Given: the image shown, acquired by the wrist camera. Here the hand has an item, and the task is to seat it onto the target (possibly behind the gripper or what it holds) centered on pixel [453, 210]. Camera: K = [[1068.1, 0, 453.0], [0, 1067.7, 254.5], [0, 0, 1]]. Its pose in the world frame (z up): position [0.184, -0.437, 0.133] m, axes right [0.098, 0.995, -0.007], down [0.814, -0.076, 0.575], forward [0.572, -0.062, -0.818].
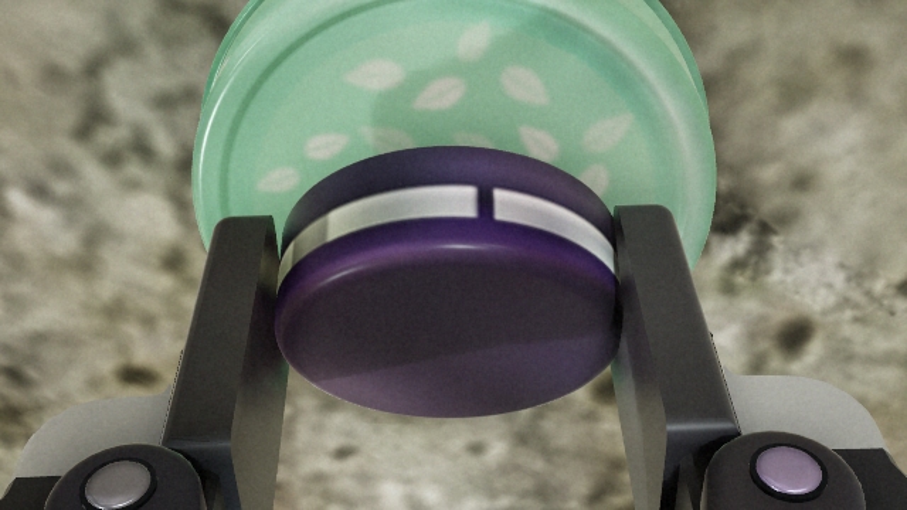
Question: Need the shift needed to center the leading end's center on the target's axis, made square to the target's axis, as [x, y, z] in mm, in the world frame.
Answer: [2.9, 0.1, 0.0]
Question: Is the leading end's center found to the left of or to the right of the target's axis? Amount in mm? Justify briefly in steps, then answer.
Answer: Leading end at (449, 247), target at (453, 210)
Gap along the axis ≈ 12.6 mm
Pushed straight on, it lands at (450, 192)
Its miss has a component of 3.2 px to the left
Scale that way ≈ 7.73 px/mm
Offset = 3.2 / 7.73 = 0.4 mm
Final answer: 0.4 mm left
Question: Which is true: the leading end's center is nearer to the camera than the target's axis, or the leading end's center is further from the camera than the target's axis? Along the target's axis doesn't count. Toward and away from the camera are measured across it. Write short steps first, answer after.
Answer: Leading end at (449, 247), target at (453, 210)
Gap along the axis ≈ 12.6 mm
Pushed straight on, it lands at (450, 192)
Its miss has a component of 18.7 px nearer to the camera
Scale that way ≈ 6.54 px/mm
Offset = 18.7 / 6.54 = 2.9 mm
Final answer: nearer
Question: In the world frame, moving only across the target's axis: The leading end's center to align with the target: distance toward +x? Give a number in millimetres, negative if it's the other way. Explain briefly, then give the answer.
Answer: Move to the right ≈ 0.4 mm, along [0.11, 0.99, 0.00]
Move further from the camera ≈ 2.9 mm, along [0.99, -0.11, 0.00]
x: 0.4 × 0.11 + 2.9 × 0.99 = 2.9 mm
Final answer: +2.9
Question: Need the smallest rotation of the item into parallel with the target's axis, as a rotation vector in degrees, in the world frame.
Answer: [-1, -22, 0]
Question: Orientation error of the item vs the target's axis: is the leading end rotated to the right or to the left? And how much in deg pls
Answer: 1° left
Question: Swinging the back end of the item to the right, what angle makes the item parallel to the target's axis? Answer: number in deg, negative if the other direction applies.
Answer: -1
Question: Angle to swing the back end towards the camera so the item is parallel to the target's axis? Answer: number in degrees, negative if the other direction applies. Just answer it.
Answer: +22
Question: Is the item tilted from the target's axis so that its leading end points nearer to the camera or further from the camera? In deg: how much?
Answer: 22° nearer
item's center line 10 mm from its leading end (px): (450, 320)
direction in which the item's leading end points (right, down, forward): [-0.01, -0.84, 0.55]
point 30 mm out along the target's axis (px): (451, 362)
